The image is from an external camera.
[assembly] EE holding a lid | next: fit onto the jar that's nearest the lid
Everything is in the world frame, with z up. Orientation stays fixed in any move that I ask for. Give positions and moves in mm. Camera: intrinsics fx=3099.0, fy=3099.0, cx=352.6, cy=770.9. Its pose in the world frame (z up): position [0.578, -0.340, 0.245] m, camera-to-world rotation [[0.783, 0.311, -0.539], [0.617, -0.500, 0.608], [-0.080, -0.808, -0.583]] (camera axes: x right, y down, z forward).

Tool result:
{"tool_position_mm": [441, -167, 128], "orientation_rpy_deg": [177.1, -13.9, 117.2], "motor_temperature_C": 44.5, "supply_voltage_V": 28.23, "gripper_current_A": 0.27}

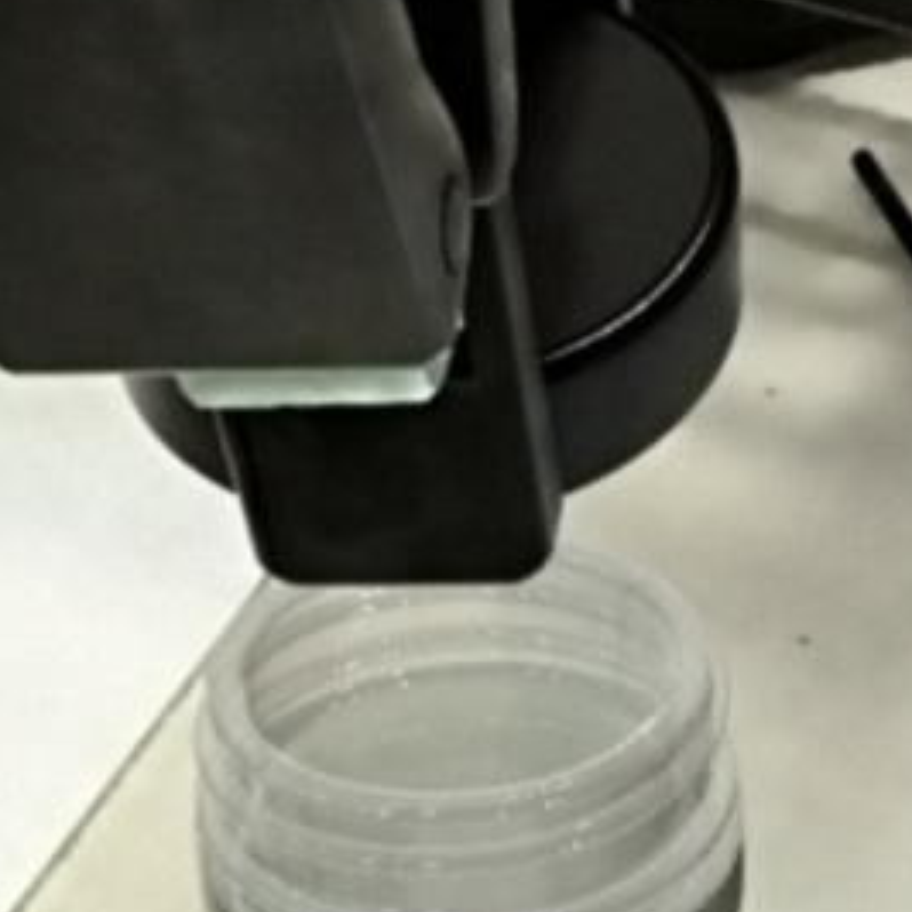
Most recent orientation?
[177.1, -13.9, 117.2]

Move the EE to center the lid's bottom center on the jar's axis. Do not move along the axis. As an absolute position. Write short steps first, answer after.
Now at [441, -167, 128]
Move by [3, -3, 0]
x: 441 + 3 = 444
y: -167 - 3 = -170
z: 128 + 0 = 128
Final answer: [444, -170, 128]

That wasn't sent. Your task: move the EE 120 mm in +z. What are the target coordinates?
[441, -167, 248]
